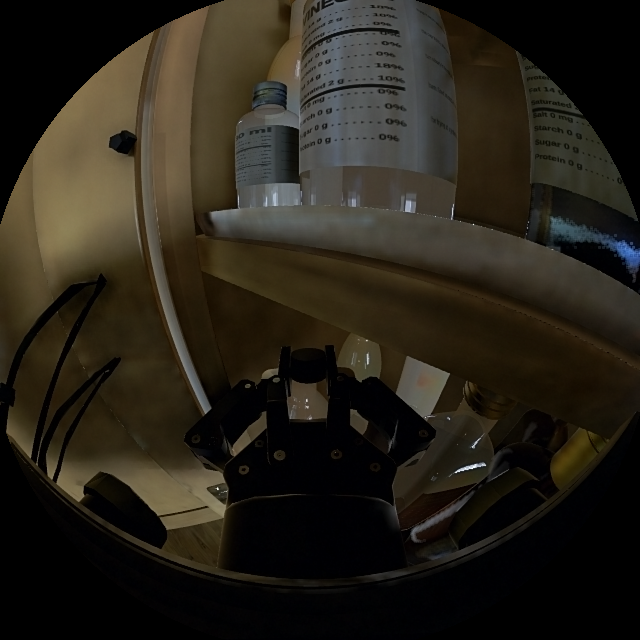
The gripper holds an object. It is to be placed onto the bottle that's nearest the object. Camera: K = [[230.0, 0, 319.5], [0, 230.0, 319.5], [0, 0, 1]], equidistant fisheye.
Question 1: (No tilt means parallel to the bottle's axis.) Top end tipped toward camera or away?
away

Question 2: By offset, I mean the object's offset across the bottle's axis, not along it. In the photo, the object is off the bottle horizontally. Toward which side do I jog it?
The left side

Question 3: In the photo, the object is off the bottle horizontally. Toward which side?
The right side
